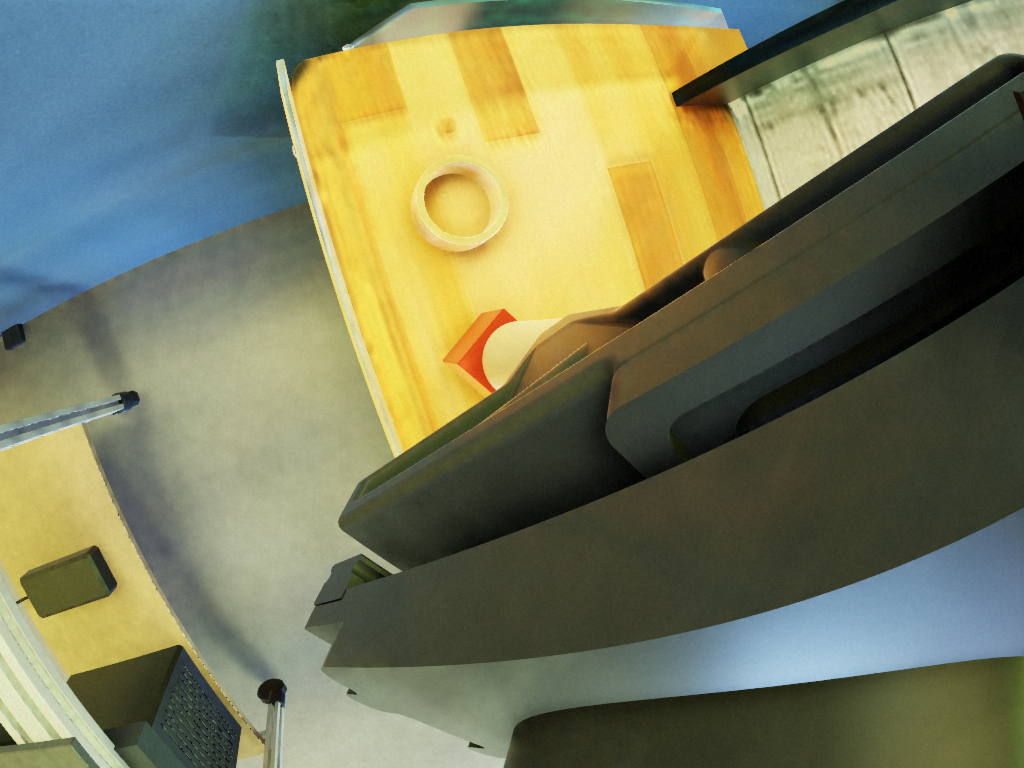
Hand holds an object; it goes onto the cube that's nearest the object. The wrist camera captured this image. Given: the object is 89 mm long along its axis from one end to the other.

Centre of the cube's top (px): [508, 359]
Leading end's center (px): [518, 359]
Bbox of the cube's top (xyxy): [457, 307, 556, 412]
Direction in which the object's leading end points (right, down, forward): [-0.34, -0.09, 0.94]
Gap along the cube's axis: 0.0022 m
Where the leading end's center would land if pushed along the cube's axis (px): [516, 359]

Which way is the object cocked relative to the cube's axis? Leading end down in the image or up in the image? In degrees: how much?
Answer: Up, 1°

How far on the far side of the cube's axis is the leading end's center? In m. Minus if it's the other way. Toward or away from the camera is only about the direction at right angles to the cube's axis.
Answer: 0.0030

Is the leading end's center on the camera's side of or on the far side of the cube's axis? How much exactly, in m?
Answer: Far side, 0.0030 m
